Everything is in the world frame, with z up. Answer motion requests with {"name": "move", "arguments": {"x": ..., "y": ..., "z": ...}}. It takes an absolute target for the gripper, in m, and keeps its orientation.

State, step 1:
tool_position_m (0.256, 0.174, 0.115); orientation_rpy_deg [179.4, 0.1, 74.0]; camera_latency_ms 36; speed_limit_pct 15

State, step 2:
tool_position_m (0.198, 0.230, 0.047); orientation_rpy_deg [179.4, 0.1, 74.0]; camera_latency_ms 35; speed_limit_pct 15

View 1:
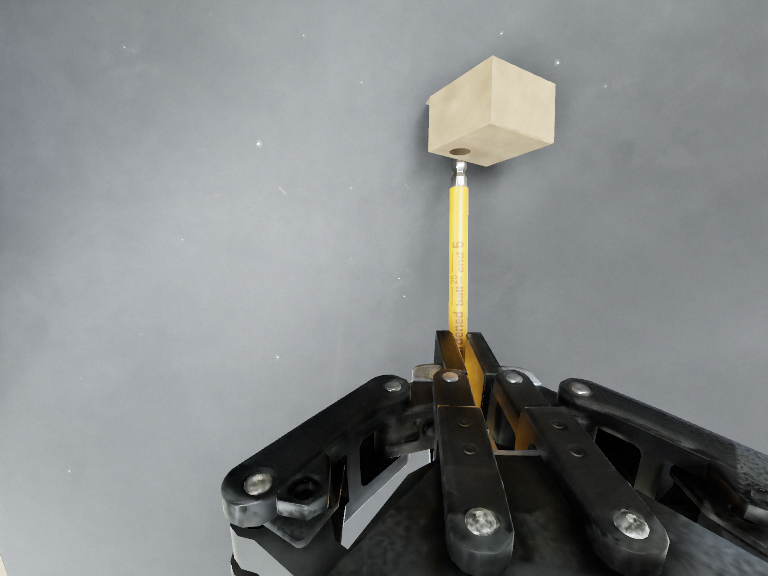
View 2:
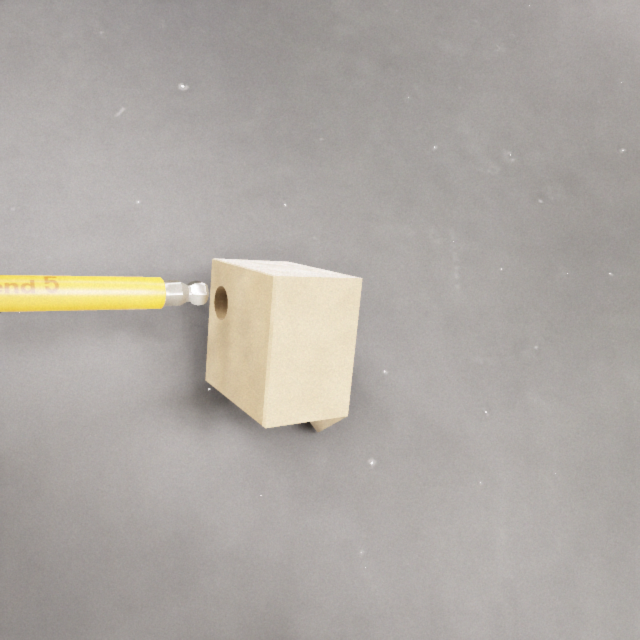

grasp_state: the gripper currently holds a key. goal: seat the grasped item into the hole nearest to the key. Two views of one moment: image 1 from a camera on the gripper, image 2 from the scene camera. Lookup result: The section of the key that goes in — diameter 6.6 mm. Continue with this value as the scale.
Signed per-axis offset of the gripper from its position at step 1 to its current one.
(-0.058, 0.056, -0.068)

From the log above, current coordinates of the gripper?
(0.198, 0.230, 0.047)

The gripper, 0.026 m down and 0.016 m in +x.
{"name": "move", "arguments": {"x": 0.214, "y": 0.230, "z": 0.021}}

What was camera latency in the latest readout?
35 ms
